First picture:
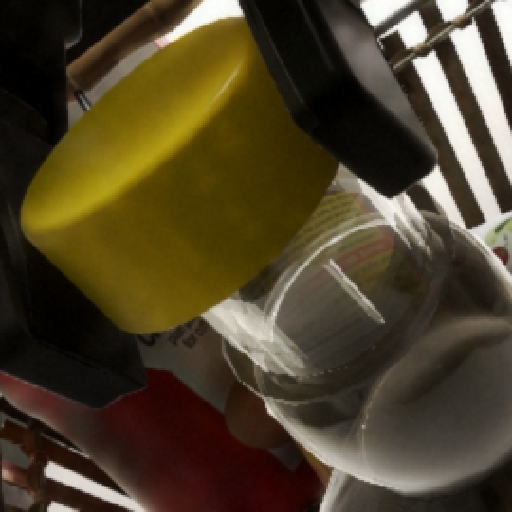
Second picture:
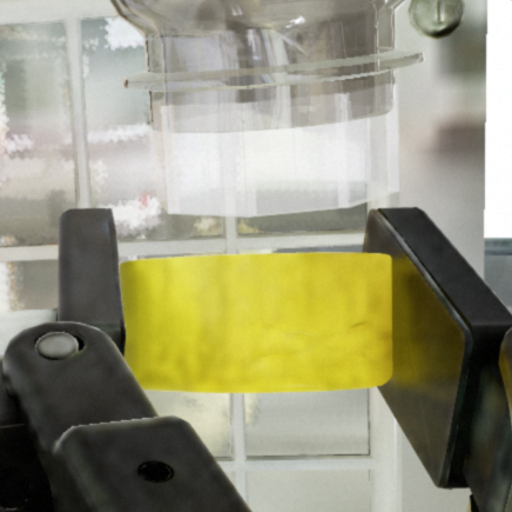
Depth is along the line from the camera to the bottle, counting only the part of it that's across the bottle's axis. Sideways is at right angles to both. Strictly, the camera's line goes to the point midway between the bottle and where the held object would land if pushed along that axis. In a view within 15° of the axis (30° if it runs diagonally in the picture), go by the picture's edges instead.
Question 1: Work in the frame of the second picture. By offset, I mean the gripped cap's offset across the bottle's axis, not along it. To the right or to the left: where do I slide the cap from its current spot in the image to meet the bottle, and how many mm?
To the right, 3 mm
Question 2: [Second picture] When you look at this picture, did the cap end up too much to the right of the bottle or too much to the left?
left
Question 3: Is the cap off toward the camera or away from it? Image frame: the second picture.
away
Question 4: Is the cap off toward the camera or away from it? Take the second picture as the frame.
away
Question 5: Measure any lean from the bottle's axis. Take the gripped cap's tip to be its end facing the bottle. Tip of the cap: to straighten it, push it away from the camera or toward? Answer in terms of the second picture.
Toward
